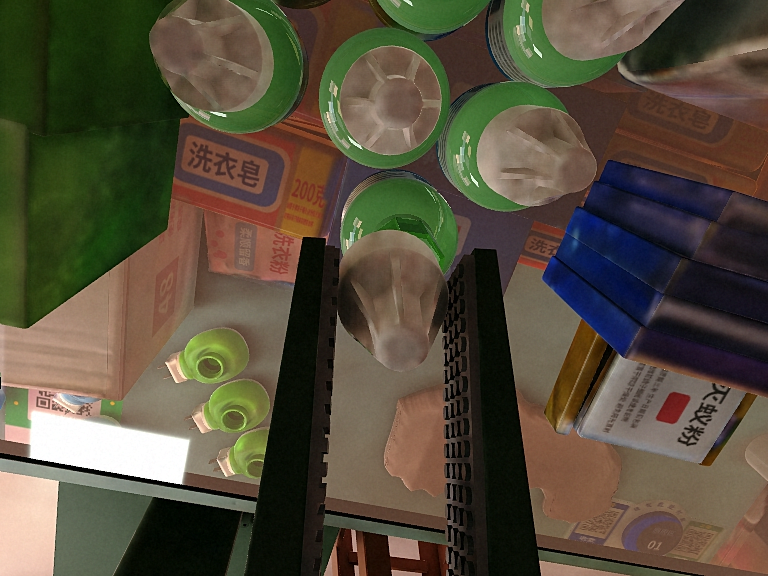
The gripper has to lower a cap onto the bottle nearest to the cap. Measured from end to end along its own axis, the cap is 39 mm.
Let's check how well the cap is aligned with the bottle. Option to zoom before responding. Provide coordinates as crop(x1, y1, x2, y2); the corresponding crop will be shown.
crop(300, 190, 490, 380)
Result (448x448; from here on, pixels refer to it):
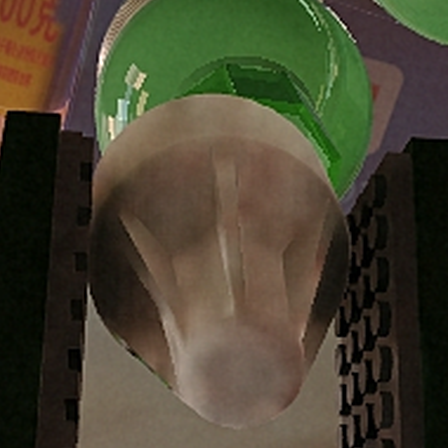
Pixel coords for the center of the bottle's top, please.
(255, 179)
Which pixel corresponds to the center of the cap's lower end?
(209, 212)
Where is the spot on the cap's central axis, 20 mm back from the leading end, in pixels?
(223, 282)
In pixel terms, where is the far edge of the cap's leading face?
(238, 318)
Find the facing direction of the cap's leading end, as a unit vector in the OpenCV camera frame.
[-0.06, -0.35, 0.94]
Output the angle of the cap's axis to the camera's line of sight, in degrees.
20
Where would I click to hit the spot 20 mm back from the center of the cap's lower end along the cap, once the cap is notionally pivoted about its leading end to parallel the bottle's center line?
(224, 288)
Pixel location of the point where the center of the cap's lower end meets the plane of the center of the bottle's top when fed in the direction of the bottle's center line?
(201, 174)
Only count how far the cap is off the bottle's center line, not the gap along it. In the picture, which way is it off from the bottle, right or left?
left
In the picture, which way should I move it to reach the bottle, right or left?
right
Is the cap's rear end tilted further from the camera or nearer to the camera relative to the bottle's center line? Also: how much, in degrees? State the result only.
2 degrees nearer
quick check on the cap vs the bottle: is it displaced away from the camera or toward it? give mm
toward the camera, 2.3 mm
